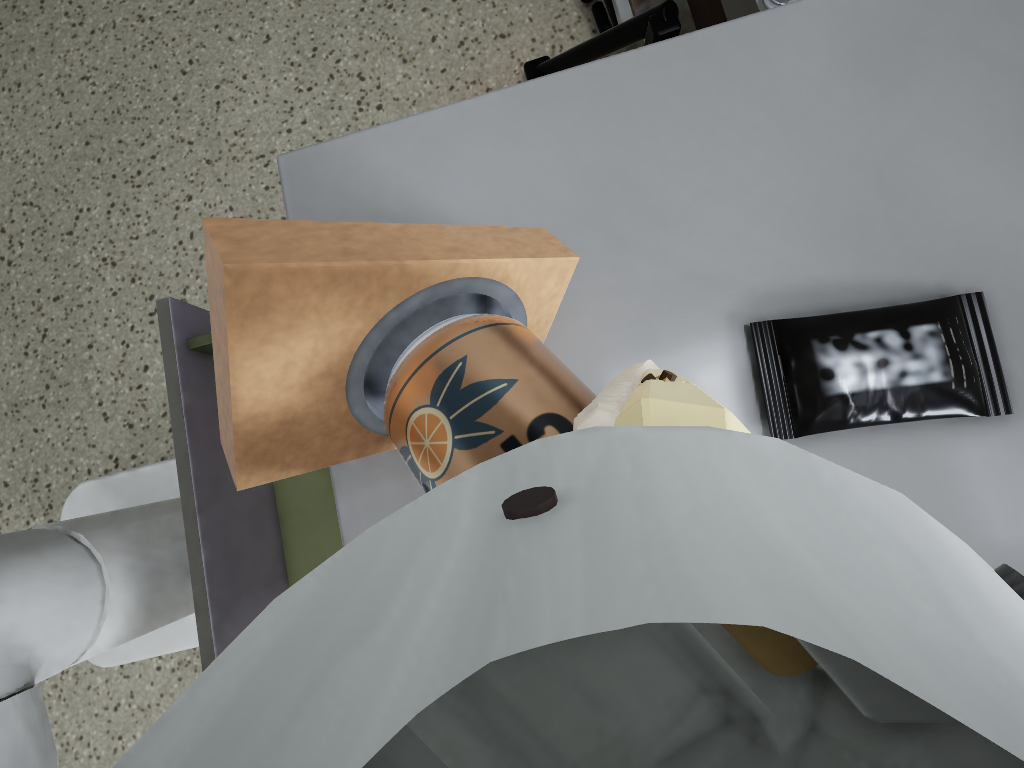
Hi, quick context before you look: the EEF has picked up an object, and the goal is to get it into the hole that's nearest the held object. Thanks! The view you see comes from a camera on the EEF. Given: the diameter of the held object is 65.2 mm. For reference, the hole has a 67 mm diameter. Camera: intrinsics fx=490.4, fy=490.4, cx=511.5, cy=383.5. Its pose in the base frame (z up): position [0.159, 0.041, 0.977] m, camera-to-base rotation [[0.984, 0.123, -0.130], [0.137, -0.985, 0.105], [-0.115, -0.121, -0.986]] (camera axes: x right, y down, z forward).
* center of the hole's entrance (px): [444, 364]
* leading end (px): [449, 369]
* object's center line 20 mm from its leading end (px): [477, 403]
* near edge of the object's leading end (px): [420, 331]
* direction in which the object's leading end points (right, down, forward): [-0.57, -0.64, 0.52]
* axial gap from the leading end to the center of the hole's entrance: 6.6 mm
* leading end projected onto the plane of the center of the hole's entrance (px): [441, 359]
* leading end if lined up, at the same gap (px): [452, 375]
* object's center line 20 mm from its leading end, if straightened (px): [475, 404]

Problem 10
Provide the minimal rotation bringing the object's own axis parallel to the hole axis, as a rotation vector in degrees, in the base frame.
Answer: [0, -1, -1]

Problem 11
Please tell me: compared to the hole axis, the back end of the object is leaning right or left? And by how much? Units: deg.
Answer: 1° right

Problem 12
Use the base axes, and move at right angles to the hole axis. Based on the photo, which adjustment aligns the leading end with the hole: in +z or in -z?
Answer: -z

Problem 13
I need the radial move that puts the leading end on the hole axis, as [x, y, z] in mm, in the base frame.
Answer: [0.6, -1.6, -3.8]

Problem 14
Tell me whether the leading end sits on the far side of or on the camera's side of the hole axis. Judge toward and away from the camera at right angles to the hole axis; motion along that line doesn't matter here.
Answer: camera's side

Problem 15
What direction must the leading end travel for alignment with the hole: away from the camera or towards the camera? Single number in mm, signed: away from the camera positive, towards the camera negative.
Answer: +4.1

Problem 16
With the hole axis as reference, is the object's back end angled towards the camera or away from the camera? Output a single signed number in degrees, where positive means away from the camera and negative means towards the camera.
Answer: +1
